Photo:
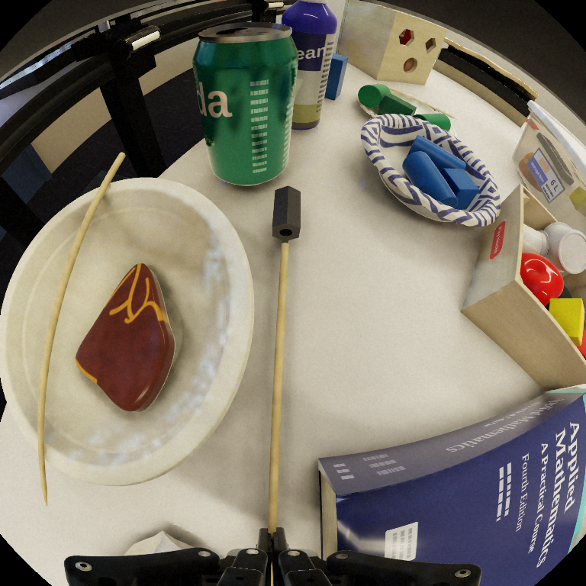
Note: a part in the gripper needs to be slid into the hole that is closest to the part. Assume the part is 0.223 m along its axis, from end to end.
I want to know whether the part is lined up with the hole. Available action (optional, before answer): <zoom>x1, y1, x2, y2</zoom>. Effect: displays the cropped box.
<zoom>240, 190, 340, 290</zoom>
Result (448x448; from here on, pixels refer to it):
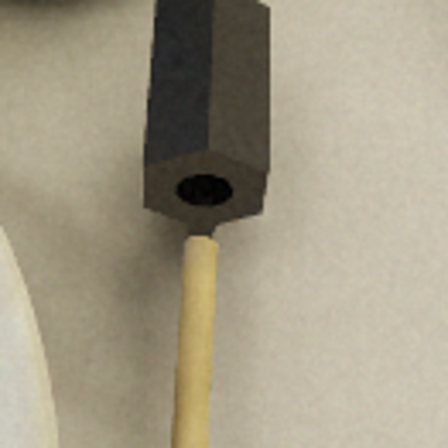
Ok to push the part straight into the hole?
No. Move the part 3.5 mm toward the viewer. Then slide it straight in.
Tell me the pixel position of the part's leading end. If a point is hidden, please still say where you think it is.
[200, 242]
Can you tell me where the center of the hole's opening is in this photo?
[204, 190]
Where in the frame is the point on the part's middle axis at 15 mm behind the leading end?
[194, 340]
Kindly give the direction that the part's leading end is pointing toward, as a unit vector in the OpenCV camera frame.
[0.04, -0.93, 0.37]
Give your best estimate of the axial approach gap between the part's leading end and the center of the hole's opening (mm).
6.2
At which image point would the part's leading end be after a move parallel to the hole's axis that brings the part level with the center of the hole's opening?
[202, 205]
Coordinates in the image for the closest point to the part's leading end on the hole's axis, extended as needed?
[202, 228]
